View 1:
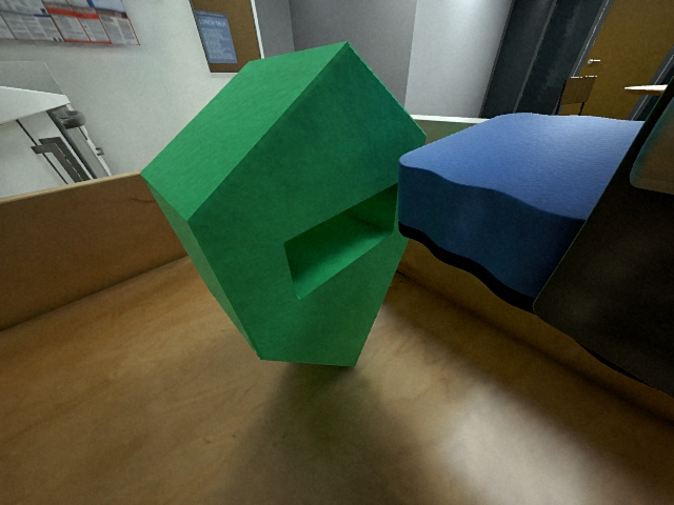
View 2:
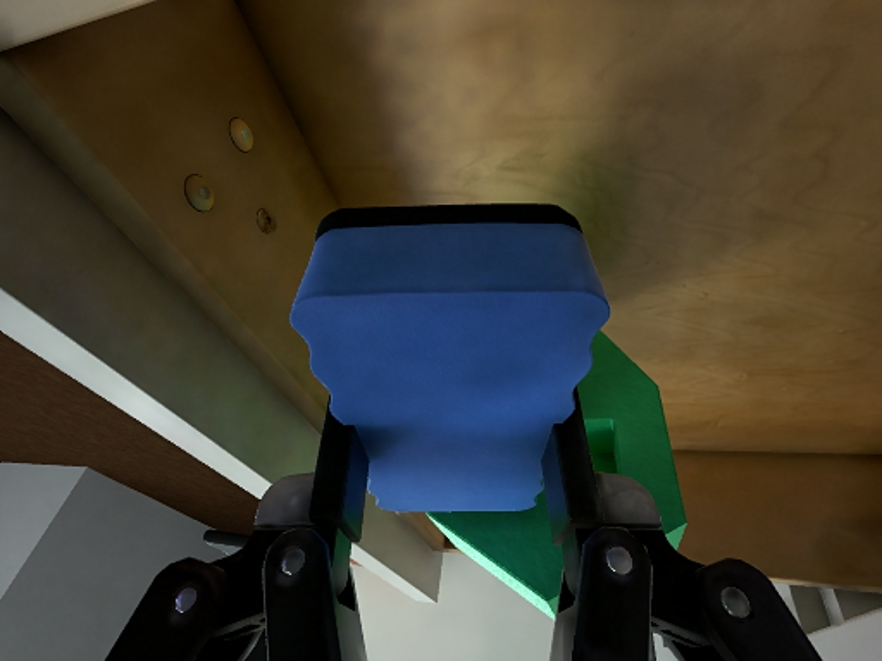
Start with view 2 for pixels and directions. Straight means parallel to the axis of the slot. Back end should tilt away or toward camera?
away
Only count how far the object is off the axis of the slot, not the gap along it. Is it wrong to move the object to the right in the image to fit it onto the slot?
No
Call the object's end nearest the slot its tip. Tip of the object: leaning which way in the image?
Left
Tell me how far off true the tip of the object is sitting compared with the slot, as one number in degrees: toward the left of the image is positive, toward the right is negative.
13°
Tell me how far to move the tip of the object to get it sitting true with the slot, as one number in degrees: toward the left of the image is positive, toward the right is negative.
-13°
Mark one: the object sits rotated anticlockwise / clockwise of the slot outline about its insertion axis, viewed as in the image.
anticlockwise
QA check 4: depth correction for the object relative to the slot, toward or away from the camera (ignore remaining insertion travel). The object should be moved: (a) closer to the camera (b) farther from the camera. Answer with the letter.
b
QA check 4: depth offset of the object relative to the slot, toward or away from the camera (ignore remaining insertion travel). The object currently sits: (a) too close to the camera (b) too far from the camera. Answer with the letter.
a
